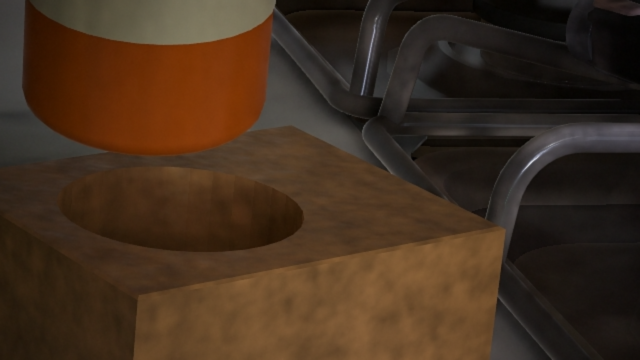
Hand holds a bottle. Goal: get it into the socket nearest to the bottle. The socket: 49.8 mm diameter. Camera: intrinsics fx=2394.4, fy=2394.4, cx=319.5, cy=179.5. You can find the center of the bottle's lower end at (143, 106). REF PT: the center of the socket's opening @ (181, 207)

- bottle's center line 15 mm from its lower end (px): (147, 38)
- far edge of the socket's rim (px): (183, 167)
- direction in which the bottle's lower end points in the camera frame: [-0.09, 0.88, 0.47]
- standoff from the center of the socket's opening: 21.2 mm
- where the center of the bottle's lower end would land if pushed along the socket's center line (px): (136, 206)
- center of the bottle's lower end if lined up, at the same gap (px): (188, 107)

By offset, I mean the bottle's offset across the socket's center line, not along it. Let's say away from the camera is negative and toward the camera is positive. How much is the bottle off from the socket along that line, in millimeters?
+1.8 mm

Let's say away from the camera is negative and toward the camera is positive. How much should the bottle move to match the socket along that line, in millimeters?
-1.8 mm

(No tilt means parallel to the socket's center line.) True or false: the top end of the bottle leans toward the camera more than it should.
True

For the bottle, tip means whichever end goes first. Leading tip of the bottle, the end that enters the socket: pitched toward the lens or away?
Away
